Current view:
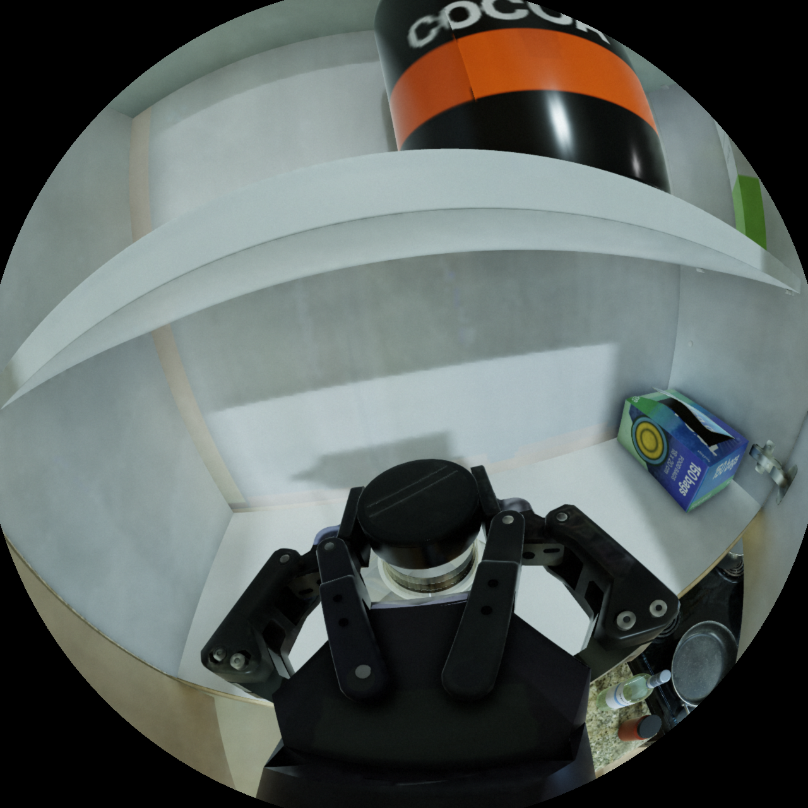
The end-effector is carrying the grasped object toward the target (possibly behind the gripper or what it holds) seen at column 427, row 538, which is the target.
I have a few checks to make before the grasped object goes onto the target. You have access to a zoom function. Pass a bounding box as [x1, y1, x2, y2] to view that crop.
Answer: [340, 440, 520, 620]
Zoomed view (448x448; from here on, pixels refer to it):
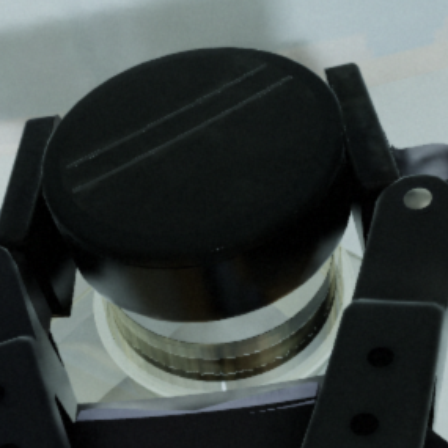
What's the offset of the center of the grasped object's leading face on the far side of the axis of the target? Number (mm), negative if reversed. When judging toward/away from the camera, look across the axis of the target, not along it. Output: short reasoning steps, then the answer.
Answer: Leading end at [208, 207], target at [216, 244]
Gap along the axis ≈ 9.2 mm
Pushed straight on, it lands at [212, 235]
Its miss has a component of 9.6 px away from the camera
Scale that way ≈ 3.87 px/mm
Offset = 9.6 / 3.87 = 2.5 mm
Final answer: 2.5
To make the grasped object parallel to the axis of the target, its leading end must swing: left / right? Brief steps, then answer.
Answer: Leading end at [208, 207]
10 mm back along its center line: [198, 171]
If it were straight, that would be at [202, 172]
The difference has a component of 4.0 px left
At about 5.5 px/mm, that's 4.0 / 5.5 = 0.7 mm
Its back end leans asin(0.7 / 10) = 4° that way, so its leading end points right
Final answer: left
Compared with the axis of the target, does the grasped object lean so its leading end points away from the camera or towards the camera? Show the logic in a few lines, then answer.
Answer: Leading end at [208, 207]
10 mm back along its center line: [198, 171]
If it were straight, that would be at [202, 172]
The difference has a component of 2.1 px away from the camera
At about 3.92 px/mm, that's 2.1 / 3.92 = 0.5 mm
Its back end leans asin(0.5 / 10) = 3° that way, so its leading end points towards the camera
Final answer: towards
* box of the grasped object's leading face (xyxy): [69, 115, 352, 325]
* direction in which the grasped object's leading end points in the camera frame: [0.22, 0.90, 0.38]
